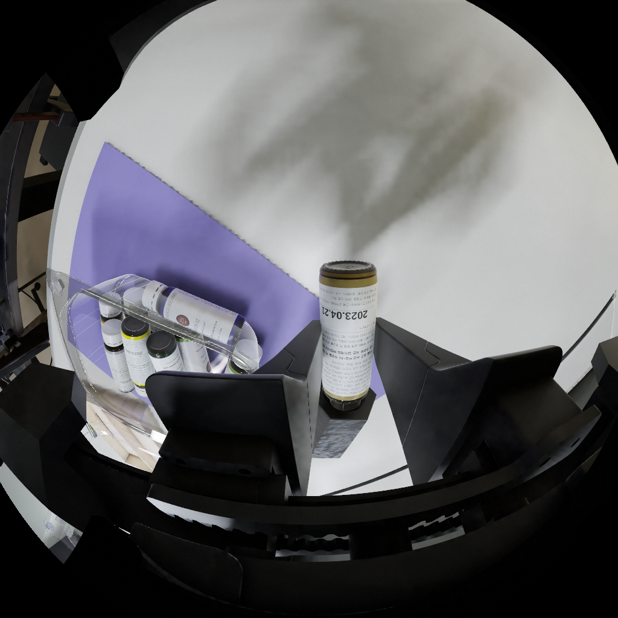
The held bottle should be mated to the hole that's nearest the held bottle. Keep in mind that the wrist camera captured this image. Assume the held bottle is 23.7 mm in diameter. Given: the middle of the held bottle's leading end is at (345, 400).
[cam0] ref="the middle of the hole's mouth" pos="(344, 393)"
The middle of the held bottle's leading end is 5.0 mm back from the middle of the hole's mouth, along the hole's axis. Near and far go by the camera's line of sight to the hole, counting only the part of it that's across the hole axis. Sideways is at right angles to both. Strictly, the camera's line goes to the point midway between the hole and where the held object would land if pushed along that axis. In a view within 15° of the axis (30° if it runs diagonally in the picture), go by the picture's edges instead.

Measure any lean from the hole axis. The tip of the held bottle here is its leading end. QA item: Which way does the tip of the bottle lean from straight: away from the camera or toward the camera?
The tip leans 2° toward the camera.

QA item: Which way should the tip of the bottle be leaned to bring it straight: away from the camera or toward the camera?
The tip should be leaned 2° away from the camera.

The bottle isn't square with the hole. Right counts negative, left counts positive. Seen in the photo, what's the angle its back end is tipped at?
17°

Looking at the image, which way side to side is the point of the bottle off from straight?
Right

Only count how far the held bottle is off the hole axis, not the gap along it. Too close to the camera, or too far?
Too close.

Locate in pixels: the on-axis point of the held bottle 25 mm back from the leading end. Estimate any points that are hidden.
(346, 361)

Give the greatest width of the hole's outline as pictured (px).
45

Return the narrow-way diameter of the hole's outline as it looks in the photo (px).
32

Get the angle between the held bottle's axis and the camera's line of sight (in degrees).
47

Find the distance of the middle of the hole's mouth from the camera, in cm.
14.0 cm

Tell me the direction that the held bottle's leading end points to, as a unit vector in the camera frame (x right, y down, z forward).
[0.05, 0.93, 0.37]

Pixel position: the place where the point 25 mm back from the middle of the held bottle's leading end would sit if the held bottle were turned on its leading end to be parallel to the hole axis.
(361, 366)

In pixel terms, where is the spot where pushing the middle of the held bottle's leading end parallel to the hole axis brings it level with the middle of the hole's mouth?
(342, 405)
